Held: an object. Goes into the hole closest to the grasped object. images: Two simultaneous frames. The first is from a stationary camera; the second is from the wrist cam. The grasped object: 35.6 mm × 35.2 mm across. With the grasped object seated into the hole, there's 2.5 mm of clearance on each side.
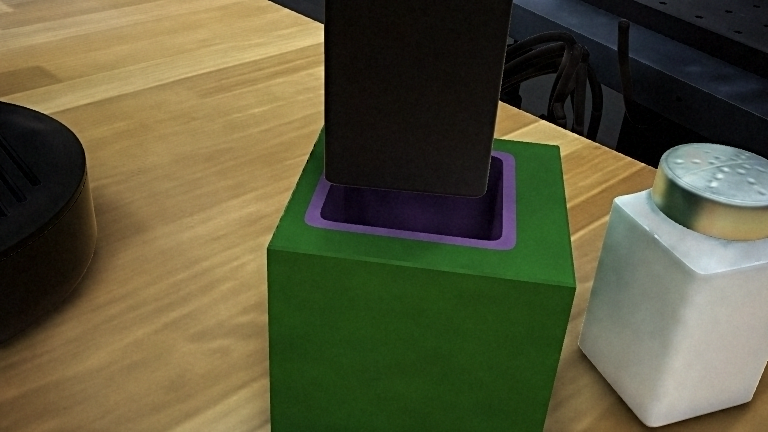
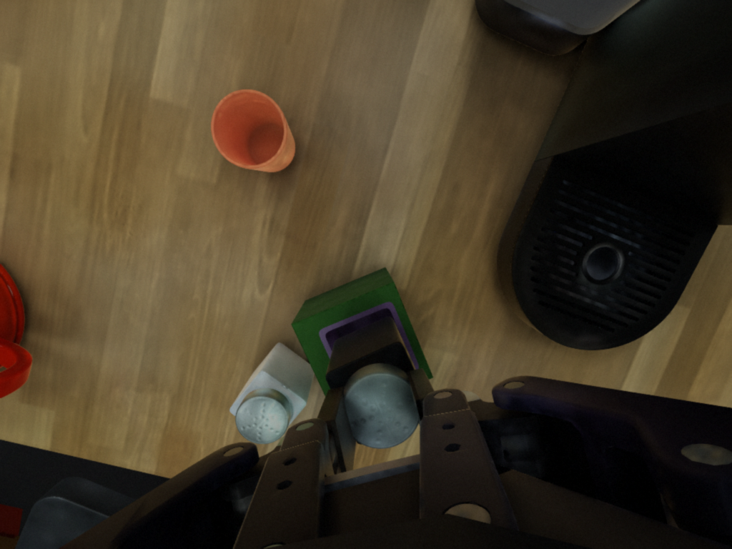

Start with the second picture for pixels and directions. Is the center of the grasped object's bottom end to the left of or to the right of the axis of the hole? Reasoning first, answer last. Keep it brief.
Leading end at (374, 355), hole at (369, 350)
Gap along the axis ≈ 7.9 mm
Pushed straight in, it lands at (374, 350)
Its miss has a component of 4.6 px right
Scale that way ≈ 1.72 px/mm
Offset = 4.6 / 1.72 = 2.7 mm
So: right

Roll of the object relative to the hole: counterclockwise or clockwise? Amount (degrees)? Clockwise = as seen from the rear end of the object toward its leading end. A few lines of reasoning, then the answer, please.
Across its leading end, its midline runs from (345, 368) to (403, 342)
Matched to the hole, that would run from (345, 367) to (404, 343)
So it's rolled about 2° counterclockwise
So: 2° counterclockwise

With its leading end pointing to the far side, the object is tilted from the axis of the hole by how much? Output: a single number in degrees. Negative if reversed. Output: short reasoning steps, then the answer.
If it were straight, the object would be seen about 22° from end-on
It's seen about 19° from end-on
Its rear end leans 22 - 19 = 3° to the near side, so its leading end points to the far side
So: 3

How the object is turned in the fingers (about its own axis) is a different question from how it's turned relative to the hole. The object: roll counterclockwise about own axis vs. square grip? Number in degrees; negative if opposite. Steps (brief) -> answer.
Across its leading end, its midline runs from (345, 368) to (403, 342)
Square in the fingers, that would run from (343, 362) to (405, 348)
So it's rolled about 11° counterclockwise
So: 11

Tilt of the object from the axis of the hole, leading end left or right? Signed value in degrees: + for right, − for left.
1

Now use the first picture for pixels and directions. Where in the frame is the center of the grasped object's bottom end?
(409, 153)

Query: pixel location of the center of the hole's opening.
(417, 185)

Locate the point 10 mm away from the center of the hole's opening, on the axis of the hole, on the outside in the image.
(421, 148)

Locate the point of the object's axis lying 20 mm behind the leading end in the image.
(415, 75)

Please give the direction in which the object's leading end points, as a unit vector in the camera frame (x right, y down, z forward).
[-0.04, 0.81, 0.58]

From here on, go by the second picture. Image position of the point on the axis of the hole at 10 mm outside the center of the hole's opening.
(370, 357)

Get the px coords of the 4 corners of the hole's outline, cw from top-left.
(323, 333), (388, 306), (414, 367), (350, 392)

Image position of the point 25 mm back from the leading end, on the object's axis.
(376, 371)

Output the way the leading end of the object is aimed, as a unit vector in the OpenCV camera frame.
[-0.01, -0.10, 0.99]

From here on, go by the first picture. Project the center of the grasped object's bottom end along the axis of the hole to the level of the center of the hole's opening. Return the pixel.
(407, 183)

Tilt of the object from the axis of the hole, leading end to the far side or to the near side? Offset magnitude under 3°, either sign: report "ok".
far side
